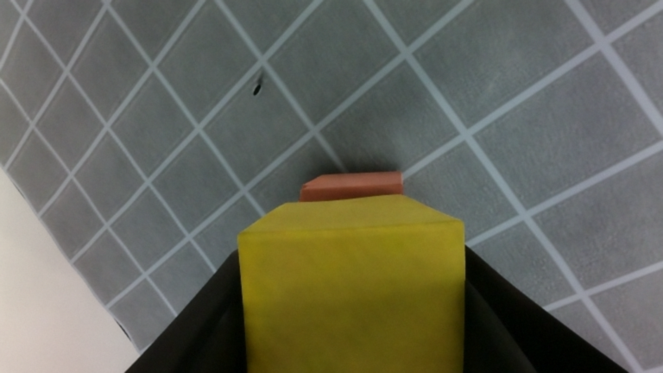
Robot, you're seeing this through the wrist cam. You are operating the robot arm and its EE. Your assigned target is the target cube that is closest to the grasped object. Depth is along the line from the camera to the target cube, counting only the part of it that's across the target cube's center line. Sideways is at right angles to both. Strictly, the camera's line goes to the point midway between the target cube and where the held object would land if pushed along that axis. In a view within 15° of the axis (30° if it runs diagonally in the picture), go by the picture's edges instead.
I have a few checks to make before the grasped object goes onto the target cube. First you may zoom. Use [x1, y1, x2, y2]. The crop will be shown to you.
[170, 73, 470, 373]
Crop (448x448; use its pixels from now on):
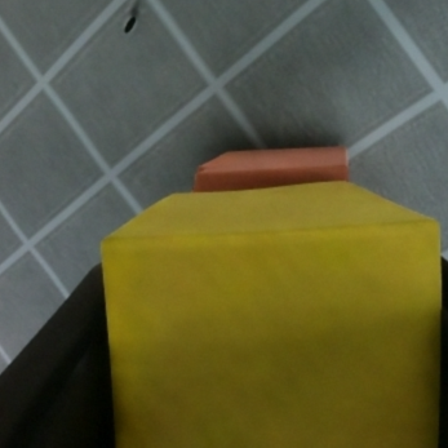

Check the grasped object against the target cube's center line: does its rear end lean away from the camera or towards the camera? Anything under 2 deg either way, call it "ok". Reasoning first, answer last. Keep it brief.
Leading end at (262, 274)
30 mm back along its center line: (267, 364)
If it were straight, that would be at (211, 391)
The difference has a component of 43.8 px towards the camera
At about 7.05 px/mm, that's 43.8 / 7.05 = 6.2 mm
Its rear end leans asin(6.2 / 30) = 12° that way, so its leading end points away from the camera
=> Towards

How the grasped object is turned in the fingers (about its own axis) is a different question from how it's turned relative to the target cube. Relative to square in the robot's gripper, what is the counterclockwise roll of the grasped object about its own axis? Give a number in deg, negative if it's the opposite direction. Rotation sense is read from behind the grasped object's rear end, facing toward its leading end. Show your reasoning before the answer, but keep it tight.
Across its leading end, its midline runs from (175, 277) to (349, 271)
Square in the fingers, that would run from (175, 278) to (349, 270)
So it's rolled about 1° clockwise
=> -1

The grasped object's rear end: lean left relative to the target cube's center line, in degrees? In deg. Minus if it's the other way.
-9

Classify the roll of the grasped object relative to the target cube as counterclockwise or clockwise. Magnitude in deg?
Clockwise, 2 deg

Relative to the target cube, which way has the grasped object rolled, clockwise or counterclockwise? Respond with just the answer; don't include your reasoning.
Clockwise

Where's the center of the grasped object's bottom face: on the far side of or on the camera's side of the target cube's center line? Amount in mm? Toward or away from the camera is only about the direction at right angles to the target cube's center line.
Far side, 1.7 mm

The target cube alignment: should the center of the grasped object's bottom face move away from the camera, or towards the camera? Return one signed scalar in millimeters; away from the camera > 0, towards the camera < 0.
-1.7

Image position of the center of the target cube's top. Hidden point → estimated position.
(265, 250)

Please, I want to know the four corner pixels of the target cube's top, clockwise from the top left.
(177, 173), (348, 164), (357, 330), (197, 321)

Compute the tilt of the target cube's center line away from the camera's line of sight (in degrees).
26 deg

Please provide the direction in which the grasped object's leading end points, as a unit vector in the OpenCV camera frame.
[0.04, -0.06, 1.00]

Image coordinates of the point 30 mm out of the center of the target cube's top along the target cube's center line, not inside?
(223, 339)

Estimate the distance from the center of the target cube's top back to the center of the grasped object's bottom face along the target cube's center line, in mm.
6.7 mm

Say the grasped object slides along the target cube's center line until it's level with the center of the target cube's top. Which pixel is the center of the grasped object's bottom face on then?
(268, 259)
